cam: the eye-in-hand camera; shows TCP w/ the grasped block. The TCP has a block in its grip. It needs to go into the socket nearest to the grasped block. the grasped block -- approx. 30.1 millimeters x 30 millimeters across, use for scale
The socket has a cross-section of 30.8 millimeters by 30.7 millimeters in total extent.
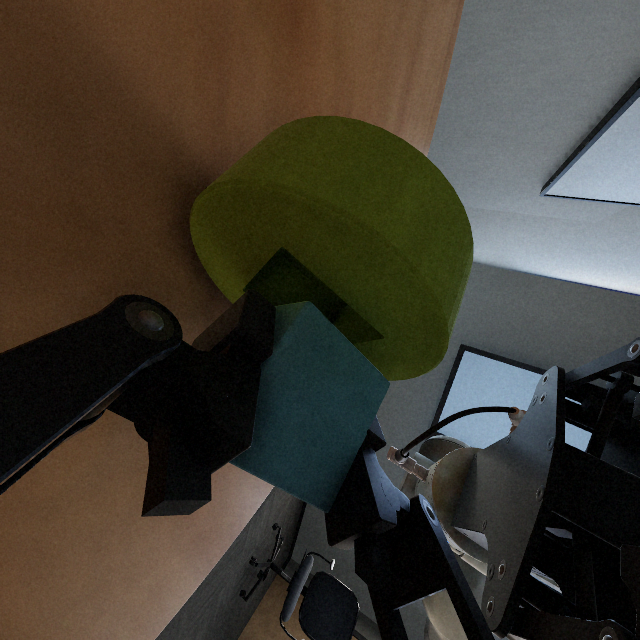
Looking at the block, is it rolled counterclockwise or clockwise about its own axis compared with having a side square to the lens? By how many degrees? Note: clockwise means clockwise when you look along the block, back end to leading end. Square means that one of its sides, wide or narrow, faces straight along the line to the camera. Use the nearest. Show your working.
Across its leading end, its midline runs from (275, 304) to (350, 374)
Square to the camera, that would run from (268, 311) to (365, 374)
So it's rolled about 30° clockwise
Answer: Clockwise, 30 degrees
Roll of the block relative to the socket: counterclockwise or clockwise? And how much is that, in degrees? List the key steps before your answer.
Across its leading end, its midline runs from (275, 304) to (350, 374)
Matched to the socket, that would run from (271, 305) to (355, 375)
So it's rolled about 9° clockwise
Answer: Clockwise, 9 degrees
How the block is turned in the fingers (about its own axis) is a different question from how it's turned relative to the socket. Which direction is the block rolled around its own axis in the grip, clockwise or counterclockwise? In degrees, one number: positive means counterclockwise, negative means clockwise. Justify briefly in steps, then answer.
Across its leading end, its midline runs from (275, 304) to (350, 374)
Square in the fingers, that would run from (275, 304) to (350, 374)
So it's rolled about 0°
Answer: 0
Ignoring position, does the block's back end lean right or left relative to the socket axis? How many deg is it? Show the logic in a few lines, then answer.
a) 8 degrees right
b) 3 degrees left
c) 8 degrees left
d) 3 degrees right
Leading end at (316, 342)
30 mm back along its center line: (245, 453)
If it were straight, that would be at (250, 457)
The difference has a component of 6.5 px left
At about 4.65 px/mm, that's 6.5 / 4.65 = 1.4 mm
Its back end leans asin(1.4 / 30) = 3° that way, so its leading end points right
Answer: b
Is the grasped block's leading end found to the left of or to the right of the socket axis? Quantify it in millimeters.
Right, 6.8 mm
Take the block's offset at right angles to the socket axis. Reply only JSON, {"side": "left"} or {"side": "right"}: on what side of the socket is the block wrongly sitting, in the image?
{"side": "right"}
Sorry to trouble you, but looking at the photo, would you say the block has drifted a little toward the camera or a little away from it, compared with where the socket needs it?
away
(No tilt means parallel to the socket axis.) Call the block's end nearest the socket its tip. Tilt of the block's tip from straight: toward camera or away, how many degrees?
Toward, 4°
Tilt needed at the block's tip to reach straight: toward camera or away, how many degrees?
Away, 4°
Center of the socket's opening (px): (305, 311)
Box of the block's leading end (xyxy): [252, 299, 392, 383]
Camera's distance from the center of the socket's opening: 7.0 cm
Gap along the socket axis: 5.1 mm
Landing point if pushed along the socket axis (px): (325, 327)
